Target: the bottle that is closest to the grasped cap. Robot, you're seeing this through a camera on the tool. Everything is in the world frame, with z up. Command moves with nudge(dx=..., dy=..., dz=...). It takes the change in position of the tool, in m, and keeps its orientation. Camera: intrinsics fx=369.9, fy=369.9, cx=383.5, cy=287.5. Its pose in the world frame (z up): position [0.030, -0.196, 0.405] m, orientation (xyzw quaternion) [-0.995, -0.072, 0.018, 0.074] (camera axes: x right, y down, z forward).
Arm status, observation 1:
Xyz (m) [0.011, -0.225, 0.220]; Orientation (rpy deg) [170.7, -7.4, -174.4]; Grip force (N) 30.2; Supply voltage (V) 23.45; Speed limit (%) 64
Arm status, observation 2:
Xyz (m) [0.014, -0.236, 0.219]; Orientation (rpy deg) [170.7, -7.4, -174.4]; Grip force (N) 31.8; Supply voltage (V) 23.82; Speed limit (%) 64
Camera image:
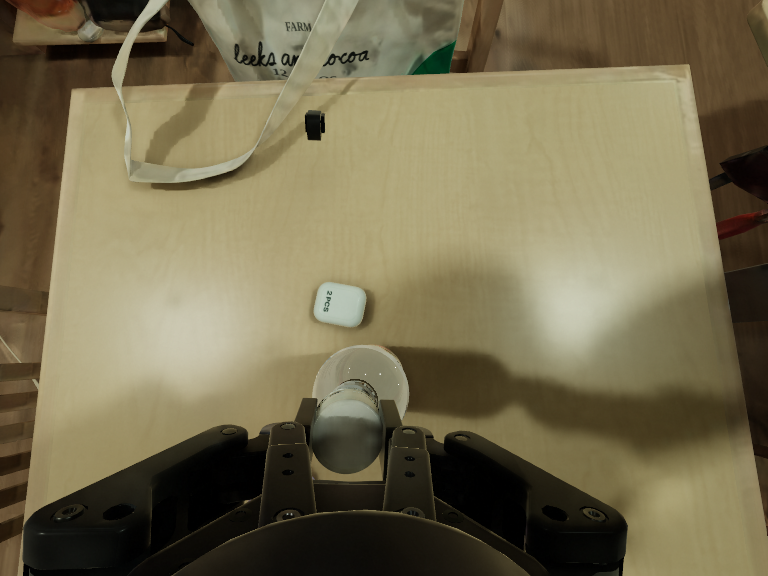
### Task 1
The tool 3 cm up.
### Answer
nudge(dx=0.000, dy=0.000, dz=0.030)
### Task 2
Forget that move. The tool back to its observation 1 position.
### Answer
nudge(dx=-0.003, dy=0.011, dz=0.001)
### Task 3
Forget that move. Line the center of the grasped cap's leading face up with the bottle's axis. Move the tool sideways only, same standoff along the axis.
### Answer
nudge(dx=-0.001, dy=0.003, dz=0.000)
